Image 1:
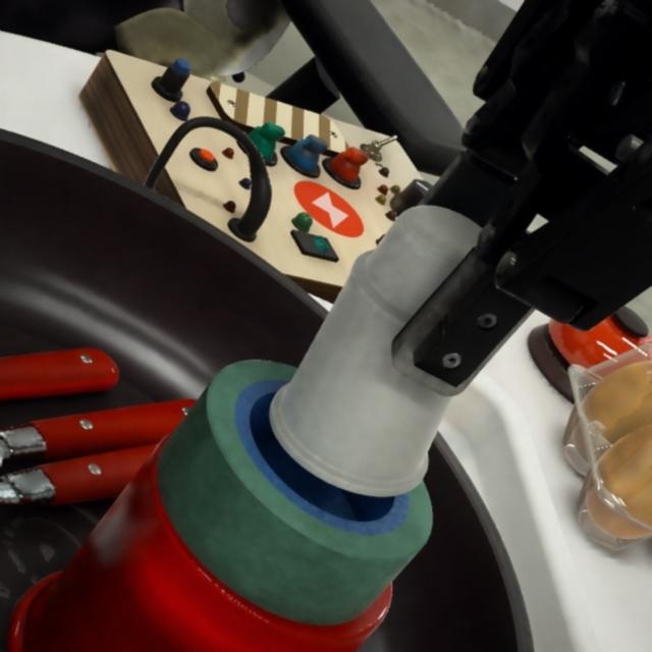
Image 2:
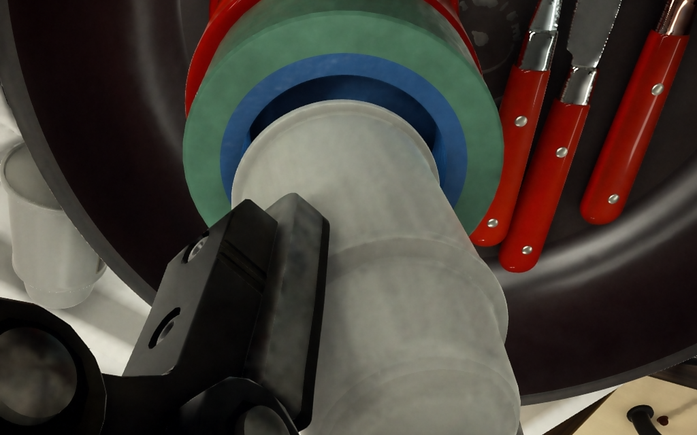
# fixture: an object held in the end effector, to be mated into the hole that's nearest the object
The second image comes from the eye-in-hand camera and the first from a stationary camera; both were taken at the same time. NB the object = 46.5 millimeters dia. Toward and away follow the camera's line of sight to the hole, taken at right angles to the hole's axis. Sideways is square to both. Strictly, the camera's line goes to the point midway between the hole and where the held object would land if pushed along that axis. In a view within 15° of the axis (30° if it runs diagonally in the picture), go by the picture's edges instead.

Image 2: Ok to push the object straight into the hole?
No. Tilt the object's tail end 9° to the left and 7° away from the viewer, pivoting on its leading end. Shift the object 1.8 mm to the right and 2.3 mm toward the viewer. Then push it straight in.
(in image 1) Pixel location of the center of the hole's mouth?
(323, 455)
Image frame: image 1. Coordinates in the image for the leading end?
(347, 439)
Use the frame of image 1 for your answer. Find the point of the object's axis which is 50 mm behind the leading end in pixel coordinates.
(420, 295)
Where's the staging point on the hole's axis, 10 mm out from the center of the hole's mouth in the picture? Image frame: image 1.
(343, 430)
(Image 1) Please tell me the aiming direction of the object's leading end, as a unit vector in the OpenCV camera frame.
[-0.37, 0.78, 0.50]
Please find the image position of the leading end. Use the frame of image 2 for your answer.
(336, 199)
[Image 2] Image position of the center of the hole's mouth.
(344, 172)
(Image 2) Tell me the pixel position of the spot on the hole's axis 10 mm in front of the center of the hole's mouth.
(344, 195)
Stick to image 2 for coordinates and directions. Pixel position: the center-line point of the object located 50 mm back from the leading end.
(386, 342)
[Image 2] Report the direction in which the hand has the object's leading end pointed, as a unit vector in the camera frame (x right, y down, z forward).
[-0.17, -0.46, 0.87]
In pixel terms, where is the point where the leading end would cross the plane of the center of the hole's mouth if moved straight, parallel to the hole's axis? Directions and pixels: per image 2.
(336, 181)
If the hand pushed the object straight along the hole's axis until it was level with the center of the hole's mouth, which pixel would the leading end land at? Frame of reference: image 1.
(332, 458)
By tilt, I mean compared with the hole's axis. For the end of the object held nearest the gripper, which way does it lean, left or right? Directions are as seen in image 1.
left
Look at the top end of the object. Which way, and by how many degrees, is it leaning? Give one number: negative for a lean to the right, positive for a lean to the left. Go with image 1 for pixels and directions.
+10°
